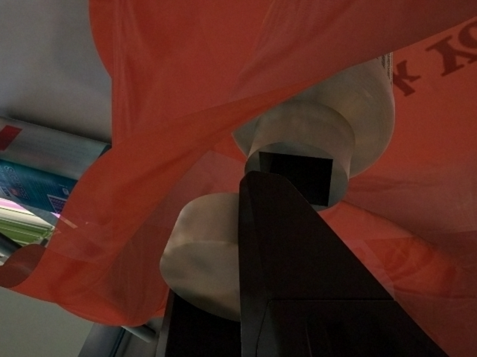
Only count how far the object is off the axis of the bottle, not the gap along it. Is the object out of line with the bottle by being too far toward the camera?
No
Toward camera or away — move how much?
2.3 mm toward the camera.
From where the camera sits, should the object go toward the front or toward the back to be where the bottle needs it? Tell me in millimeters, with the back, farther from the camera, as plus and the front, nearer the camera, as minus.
-2.3 mm
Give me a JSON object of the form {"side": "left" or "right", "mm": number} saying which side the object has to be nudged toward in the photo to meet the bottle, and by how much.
{"side": "right", "mm": 8.8}
